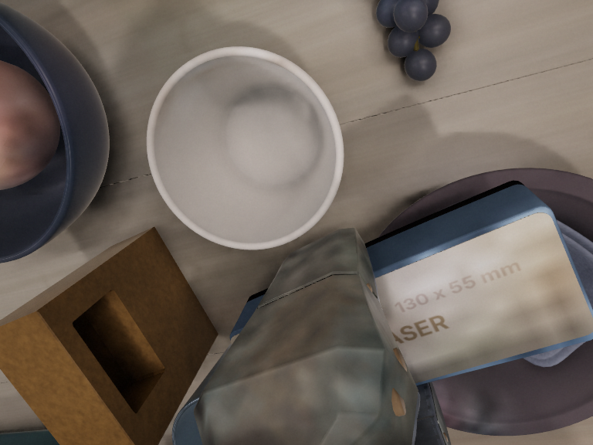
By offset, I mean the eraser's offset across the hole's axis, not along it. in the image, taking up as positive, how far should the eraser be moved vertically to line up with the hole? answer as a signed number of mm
+27 mm
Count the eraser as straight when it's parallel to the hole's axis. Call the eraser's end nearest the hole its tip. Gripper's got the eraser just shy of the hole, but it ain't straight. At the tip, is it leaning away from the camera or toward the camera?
Away
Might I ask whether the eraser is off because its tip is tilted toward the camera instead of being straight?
No
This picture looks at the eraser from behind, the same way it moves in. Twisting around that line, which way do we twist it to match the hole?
Clockwise.
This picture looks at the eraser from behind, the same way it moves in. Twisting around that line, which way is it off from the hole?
Counterclockwise.
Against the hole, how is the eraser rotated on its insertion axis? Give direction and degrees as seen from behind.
Anticlockwise 2°
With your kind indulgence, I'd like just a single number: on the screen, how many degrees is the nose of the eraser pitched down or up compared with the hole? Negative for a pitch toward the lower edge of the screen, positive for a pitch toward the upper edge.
-3°
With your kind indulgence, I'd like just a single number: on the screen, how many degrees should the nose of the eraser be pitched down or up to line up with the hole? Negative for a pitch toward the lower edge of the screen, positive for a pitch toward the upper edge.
+3°
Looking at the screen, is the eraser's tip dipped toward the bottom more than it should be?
Yes
